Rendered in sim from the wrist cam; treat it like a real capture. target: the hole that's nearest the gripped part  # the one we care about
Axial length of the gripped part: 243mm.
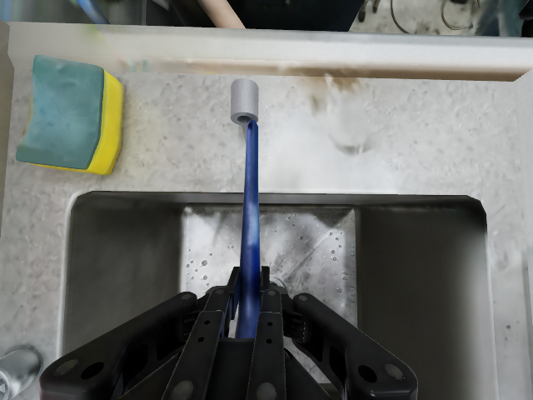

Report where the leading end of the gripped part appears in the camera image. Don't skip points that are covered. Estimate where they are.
(252, 121)
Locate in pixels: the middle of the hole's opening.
(244, 119)
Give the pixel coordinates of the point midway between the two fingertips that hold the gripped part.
(251, 277)
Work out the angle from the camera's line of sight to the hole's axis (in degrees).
63°
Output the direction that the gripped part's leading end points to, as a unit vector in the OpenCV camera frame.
[0.01, -1.00, 0.03]
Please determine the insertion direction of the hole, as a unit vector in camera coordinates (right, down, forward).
[0.01, -1.00, 0.06]
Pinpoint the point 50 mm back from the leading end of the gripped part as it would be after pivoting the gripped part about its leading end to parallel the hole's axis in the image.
(252, 180)
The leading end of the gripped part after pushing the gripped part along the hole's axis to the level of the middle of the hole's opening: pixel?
(252, 119)
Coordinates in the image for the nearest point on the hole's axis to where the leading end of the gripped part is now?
(244, 121)
